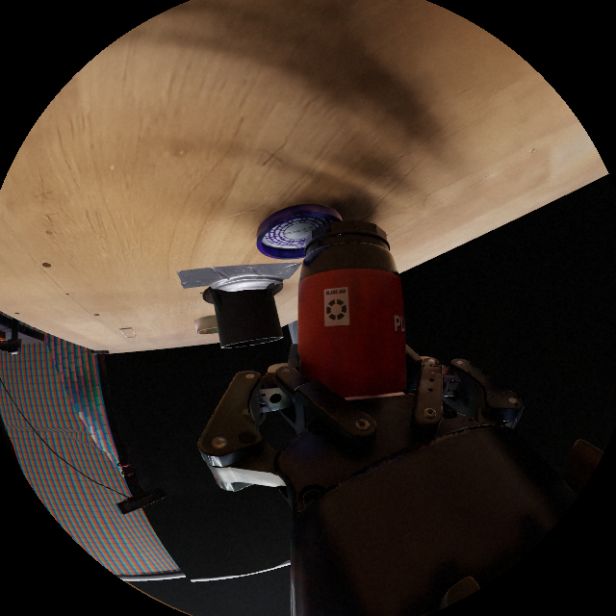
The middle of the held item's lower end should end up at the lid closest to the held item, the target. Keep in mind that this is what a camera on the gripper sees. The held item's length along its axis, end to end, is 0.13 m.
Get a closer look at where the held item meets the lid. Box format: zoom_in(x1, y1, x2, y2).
zoom_in(190, 160, 490, 460)
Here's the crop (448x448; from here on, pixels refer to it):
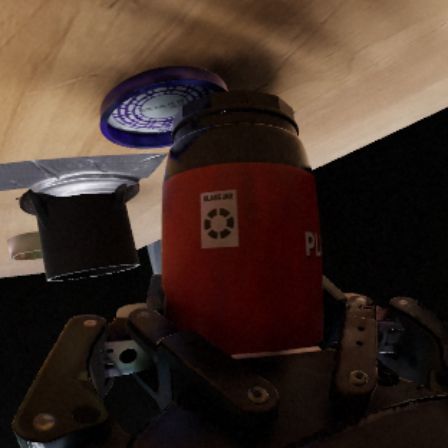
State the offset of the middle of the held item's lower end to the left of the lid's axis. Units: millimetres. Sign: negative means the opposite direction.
-32.0
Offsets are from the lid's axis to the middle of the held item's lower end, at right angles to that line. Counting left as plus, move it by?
32.0 mm
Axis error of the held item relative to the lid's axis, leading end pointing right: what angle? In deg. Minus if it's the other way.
11
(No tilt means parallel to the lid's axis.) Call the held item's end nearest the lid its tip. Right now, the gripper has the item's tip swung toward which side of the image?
Right
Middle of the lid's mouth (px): [166, 119]
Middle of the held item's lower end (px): [233, 119]
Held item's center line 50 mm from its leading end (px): [240, 218]
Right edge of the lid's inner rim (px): [225, 104]
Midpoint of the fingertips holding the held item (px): [232, 285]
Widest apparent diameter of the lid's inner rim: 120 px
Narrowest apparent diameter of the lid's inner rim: 56 px
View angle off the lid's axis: 62 degrees
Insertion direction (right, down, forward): [-0.20, -0.96, 0.18]
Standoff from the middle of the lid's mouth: 7.0 mm
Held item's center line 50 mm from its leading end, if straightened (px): [260, 216]
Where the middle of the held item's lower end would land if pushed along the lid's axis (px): [229, 107]
